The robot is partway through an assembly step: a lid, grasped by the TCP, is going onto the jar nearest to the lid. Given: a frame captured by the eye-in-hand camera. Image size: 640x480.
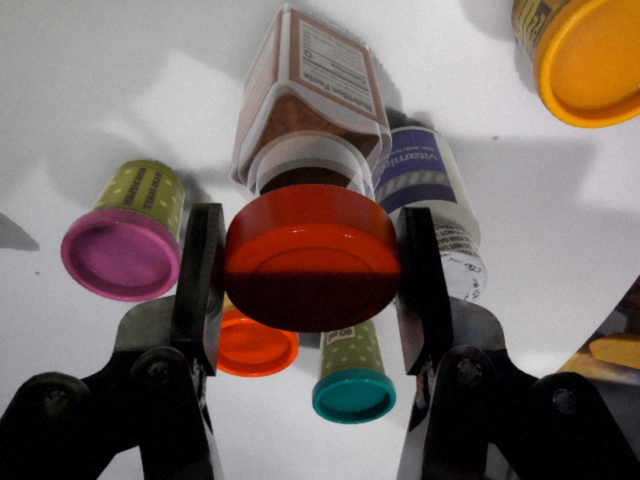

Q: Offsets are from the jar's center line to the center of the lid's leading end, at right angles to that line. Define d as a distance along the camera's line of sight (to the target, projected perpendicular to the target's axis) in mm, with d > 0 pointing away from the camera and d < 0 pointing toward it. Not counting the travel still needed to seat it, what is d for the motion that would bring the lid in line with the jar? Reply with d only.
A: 3.0

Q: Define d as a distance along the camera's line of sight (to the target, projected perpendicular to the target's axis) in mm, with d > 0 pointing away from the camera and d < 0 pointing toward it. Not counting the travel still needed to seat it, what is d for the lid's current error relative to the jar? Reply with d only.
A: -3.0

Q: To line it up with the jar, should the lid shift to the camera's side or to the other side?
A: the other side

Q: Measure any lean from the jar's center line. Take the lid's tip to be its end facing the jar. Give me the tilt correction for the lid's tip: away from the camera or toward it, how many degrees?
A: Away from the camera, 7°

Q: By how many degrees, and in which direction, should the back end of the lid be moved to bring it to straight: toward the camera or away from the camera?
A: 7°, toward the camera

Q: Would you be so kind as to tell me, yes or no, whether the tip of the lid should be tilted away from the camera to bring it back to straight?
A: Yes
